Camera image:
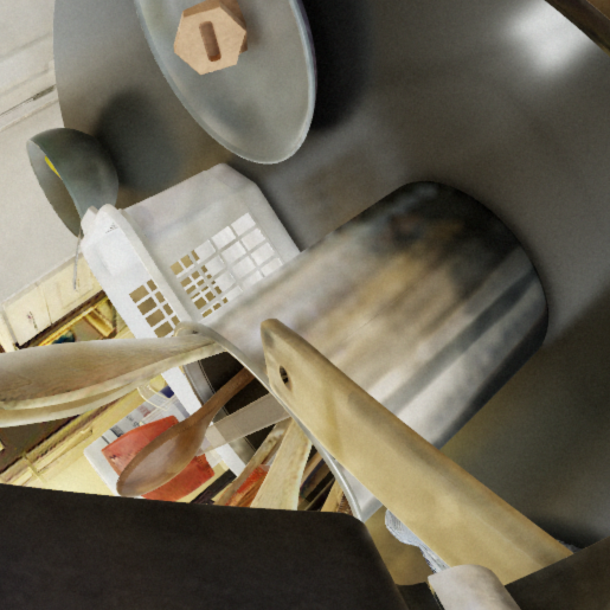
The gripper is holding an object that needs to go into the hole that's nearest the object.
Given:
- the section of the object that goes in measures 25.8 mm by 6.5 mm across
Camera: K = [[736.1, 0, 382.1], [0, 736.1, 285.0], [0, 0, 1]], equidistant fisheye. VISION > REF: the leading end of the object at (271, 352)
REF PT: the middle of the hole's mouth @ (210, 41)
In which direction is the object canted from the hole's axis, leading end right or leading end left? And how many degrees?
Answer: Left, 16°
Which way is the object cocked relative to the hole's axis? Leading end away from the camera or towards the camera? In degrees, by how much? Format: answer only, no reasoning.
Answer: Away, 17°
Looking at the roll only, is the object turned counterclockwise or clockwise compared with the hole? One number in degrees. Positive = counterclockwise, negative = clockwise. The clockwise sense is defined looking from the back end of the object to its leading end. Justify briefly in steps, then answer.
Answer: Across its leading end, its midline runs from (262, 354) to (279, 349)
Matched to the hole, that would run from (263, 356) to (278, 348)
So it's rolled about 11° clockwise
Final answer: -11
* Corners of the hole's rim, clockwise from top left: (197, 23), (211, 19), (222, 59), (209, 63)
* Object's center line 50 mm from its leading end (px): (343, 424)
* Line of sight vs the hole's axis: 20°
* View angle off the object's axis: 31°
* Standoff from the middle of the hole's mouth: 282.4 mm
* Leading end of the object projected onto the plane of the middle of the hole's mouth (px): (209, 40)
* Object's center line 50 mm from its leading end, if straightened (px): (301, 481)
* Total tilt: 23°
